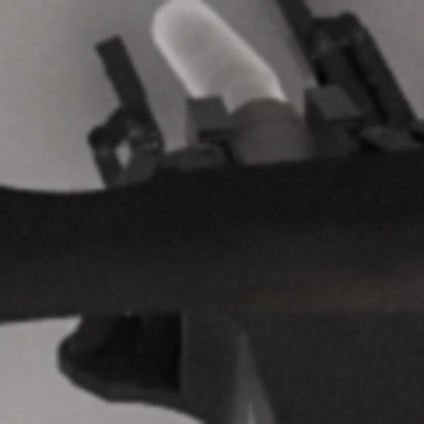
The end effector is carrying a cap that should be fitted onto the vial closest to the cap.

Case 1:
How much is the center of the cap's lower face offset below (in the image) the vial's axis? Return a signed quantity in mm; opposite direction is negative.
-0.6
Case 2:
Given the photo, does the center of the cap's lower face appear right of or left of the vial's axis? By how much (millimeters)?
Left, 3.9 mm
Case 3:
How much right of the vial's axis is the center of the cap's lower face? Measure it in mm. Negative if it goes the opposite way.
-3.9
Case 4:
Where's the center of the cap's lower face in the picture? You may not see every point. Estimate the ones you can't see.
(260, 137)
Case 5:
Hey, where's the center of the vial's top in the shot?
(256, 114)
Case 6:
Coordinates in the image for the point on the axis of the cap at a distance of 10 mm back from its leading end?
(270, 156)
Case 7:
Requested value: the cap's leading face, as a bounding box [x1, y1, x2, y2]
[216, 96, 304, 176]
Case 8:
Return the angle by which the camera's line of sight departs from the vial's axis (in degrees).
27.5°
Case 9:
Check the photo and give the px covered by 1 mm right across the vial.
4.0
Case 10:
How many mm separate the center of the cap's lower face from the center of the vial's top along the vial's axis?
15.7 mm
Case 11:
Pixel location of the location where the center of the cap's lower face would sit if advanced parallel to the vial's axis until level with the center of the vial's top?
(241, 113)
